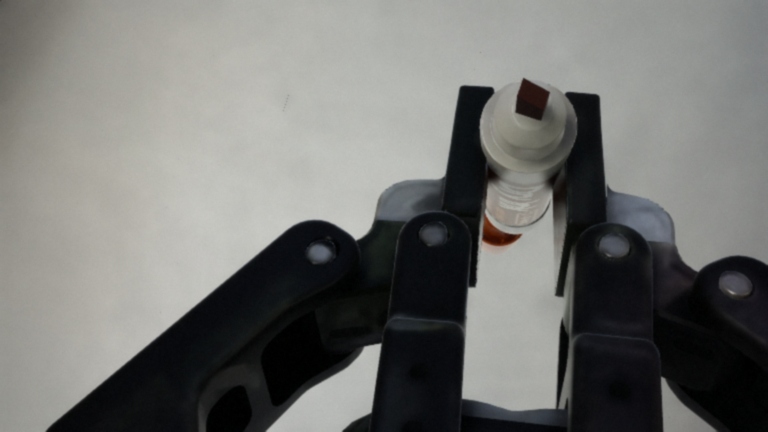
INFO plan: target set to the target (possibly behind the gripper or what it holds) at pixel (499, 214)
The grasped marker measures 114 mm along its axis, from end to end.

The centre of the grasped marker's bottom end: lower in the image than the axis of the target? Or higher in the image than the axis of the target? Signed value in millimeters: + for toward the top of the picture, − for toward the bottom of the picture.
-2.2

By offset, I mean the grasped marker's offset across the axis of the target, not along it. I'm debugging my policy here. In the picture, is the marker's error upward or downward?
Downward

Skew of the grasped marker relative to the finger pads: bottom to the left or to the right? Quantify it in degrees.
Right, 1 degree

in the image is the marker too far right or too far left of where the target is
too far right

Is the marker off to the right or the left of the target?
It's off to the right.

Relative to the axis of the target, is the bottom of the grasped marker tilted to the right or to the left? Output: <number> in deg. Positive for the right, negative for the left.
2

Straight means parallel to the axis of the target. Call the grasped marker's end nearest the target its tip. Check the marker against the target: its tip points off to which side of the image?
Right

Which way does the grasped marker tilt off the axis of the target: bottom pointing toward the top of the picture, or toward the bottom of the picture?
Up

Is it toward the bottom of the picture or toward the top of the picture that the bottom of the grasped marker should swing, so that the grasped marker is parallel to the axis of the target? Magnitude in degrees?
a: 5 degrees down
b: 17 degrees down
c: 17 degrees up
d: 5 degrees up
a
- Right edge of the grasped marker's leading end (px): (547, 202)
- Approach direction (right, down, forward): [0.09, 0.22, 0.97]
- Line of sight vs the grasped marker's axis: 9 degrees

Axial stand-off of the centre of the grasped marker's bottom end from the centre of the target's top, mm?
Can't tell exactly from nearly end-on: about 6 to 33 mm. A look from the side would help.
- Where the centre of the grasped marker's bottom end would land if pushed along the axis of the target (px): (510, 221)
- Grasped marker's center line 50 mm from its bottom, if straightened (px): (529, 150)
